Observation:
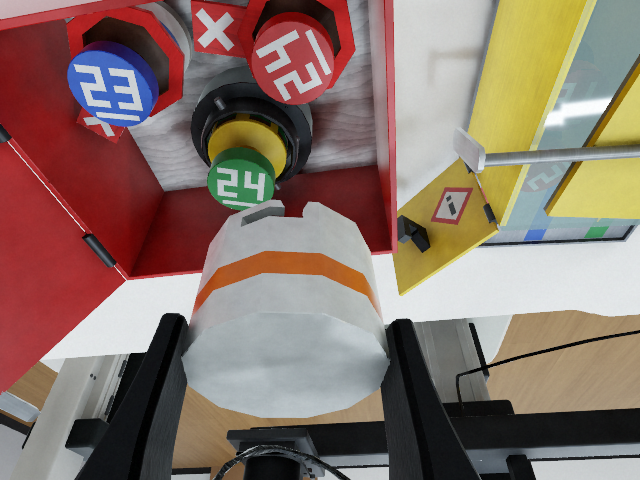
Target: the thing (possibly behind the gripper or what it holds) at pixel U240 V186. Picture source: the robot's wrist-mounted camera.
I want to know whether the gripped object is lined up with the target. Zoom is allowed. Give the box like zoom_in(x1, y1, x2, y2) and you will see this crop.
zoom_in(130, 90, 520, 480)
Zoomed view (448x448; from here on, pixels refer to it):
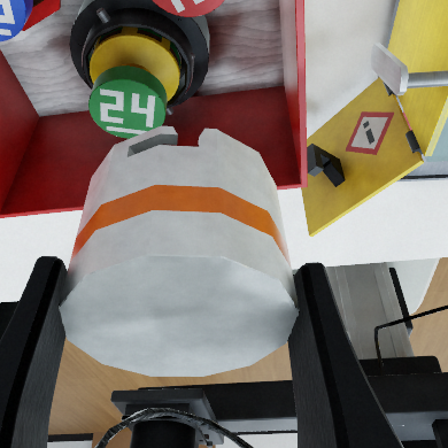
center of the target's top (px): (127, 111)
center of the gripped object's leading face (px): (184, 198)
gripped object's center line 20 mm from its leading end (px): (183, 243)
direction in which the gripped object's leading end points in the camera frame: [-0.03, -0.67, 0.74]
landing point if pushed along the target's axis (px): (190, 104)
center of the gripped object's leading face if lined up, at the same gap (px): (107, 205)
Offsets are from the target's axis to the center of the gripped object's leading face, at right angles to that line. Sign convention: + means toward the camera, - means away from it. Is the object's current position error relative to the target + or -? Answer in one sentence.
The error is +.
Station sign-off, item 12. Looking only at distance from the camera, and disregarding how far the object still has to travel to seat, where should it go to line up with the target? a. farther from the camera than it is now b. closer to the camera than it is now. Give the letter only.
a
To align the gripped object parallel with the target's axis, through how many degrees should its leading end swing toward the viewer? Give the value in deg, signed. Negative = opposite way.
5
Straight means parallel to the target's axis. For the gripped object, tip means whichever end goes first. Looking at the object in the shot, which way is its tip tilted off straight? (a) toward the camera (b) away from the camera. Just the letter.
b
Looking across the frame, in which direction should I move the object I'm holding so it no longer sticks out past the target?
To the left.
